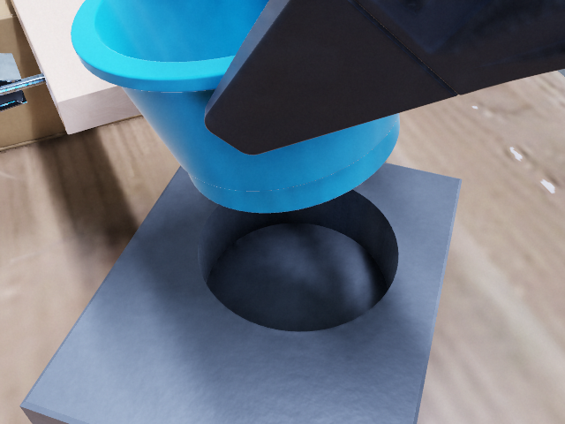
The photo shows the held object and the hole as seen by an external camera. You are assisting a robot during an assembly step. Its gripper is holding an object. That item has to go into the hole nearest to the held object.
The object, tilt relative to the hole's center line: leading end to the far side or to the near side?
Near side
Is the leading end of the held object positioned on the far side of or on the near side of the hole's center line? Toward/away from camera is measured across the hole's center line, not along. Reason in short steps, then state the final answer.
Leading end at [290, 136], hole at [298, 245]
Gap along the axis ≈ 49.4 mm
Pushed straight in, it lands at [288, 259]
Its miss has a component of 14.2 px to the near side
Scale that way ≈ 2.45 px/mm
Offset = 14.2 / 2.45 = 5.8 mm
=> Near side
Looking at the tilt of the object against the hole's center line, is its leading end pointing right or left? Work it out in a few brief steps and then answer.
Leading end at [290, 136]
30 mm back along its center line: [261, 28]
If it were straight, that would be at [292, 28]
The difference has a component of 31.1 px left
At about 4.6 px/mm, that's 31.1 / 4.6 = 6.8 mm
Its top leans asin(6.8 / 30) = 13° that way, so its leading end points right
=> Right
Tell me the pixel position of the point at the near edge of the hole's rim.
[296, 331]
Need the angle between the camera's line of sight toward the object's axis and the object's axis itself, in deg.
54
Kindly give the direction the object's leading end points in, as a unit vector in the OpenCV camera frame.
[0.22, 0.70, 0.68]
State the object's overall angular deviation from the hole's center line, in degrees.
13
